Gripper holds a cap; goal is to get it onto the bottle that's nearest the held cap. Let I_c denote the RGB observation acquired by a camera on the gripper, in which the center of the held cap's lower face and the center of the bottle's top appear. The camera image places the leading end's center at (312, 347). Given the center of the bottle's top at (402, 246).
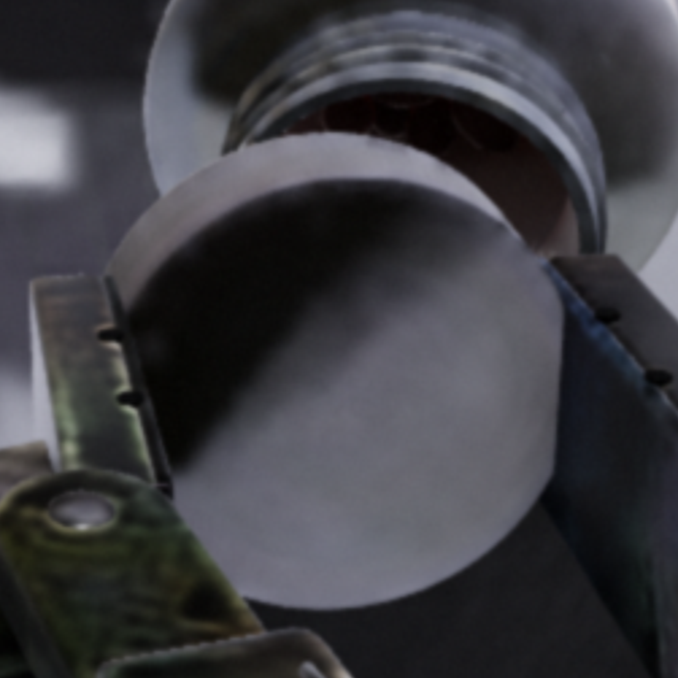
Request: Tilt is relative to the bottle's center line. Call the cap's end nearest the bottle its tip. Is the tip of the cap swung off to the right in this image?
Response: No.
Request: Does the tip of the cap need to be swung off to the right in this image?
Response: Yes.
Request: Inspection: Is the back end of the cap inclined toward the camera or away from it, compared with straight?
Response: The back end is inclined 8° toward the camera.
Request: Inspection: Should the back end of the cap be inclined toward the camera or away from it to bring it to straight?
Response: The back end should be inclined 8° away from the camera.
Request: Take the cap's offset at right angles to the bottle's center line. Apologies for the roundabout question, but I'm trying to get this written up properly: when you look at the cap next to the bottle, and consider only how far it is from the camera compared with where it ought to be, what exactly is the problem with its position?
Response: It's too far from the camera
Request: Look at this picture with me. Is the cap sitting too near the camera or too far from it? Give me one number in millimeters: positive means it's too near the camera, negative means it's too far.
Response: -4.1 mm
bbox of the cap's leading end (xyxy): [86, 132, 537, 549]
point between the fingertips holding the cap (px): (315, 368)
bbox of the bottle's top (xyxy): [216, 75, 599, 404]
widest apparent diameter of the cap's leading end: 458 px
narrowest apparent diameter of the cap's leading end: 409 px
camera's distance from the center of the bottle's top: 18.4 cm
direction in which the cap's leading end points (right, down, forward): [-0.02, -0.29, 0.96]
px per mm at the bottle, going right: 11.2
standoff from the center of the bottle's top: 0.0133 m
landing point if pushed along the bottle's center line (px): (323, 274)
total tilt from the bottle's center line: 18°
